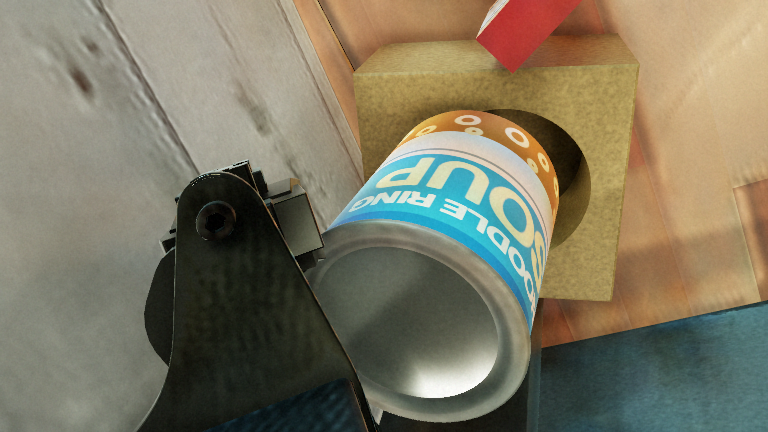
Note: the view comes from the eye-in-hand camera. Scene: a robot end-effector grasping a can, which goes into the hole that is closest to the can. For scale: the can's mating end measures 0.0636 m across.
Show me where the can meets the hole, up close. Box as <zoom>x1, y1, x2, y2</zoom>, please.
<zoom>280, 40, 660, 420</zoom>
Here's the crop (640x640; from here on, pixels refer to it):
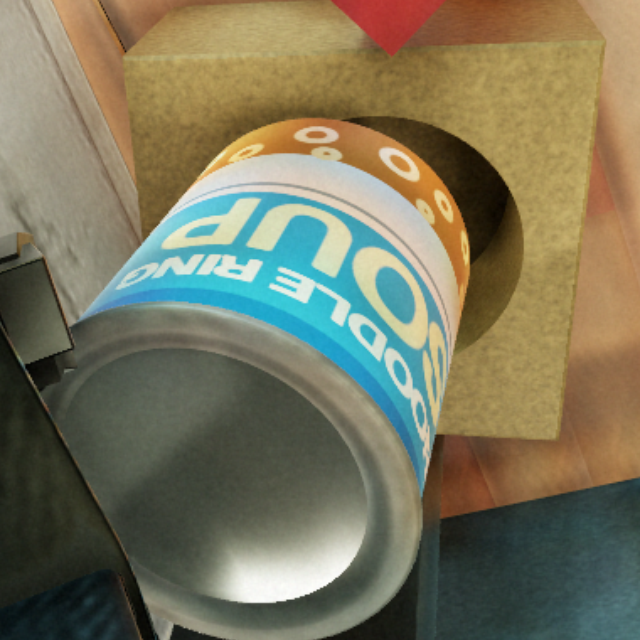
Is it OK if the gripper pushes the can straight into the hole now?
Not yet. Tilt the can's tail end 8° right and 3° toward the camera, pivoting on its leading end. Move the can 11.6 mm right and 2.8 mm away from the camera. Then push it straight in.
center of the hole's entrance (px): [373, 253]
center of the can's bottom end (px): [320, 255]
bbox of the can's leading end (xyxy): [186, 117, 470, 375]
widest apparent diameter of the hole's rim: 290 px
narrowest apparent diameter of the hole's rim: 257 px
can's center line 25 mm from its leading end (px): [293, 311]
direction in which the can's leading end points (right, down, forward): [0.35, -0.49, 0.80]
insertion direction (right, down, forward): [0.21, -0.46, 0.86]
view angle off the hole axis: 25°
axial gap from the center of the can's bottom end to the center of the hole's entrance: 10.2 mm
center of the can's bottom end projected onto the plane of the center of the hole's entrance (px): [324, 236]
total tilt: 8°
